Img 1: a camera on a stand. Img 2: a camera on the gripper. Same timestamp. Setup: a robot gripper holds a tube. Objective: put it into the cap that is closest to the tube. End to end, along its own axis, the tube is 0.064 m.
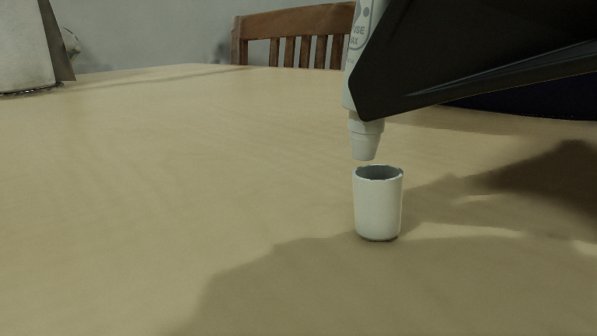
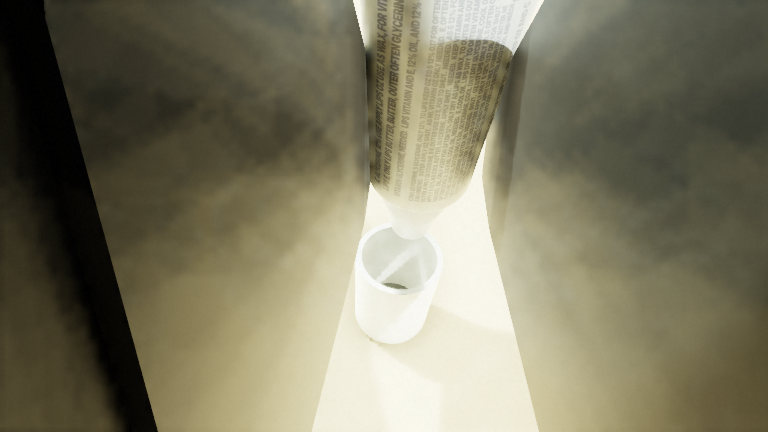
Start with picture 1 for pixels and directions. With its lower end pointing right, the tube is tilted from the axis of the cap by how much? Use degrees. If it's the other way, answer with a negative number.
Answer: -6.4
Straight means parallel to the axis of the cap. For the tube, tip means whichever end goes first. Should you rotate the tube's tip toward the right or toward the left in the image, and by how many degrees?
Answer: Toward the right, 6.4°
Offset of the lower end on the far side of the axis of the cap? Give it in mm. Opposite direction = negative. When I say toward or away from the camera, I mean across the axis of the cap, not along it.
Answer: 1.7
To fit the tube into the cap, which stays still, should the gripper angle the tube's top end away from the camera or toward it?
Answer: Angle the top end 1.9 degrees away from the camera.
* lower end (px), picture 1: (362,158)
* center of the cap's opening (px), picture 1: (377,172)
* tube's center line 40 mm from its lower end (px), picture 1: (377,16)
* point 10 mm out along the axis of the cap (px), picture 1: (377,139)
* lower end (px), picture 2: (410,223)
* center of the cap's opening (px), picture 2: (399,256)
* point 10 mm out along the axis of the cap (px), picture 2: (406,220)
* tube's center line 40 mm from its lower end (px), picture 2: (441,46)
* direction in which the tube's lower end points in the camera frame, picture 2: [-0.06, 0.53, 0.85]
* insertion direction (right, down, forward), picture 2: [-0.09, 0.62, 0.78]
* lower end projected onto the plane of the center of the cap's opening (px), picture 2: (407,237)
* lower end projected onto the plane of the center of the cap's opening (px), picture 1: (362,170)
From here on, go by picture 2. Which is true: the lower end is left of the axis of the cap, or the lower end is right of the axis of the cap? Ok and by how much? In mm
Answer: right, 0.7 mm
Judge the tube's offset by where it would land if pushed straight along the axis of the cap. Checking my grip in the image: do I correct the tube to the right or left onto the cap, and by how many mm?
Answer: Left, 0.7 mm
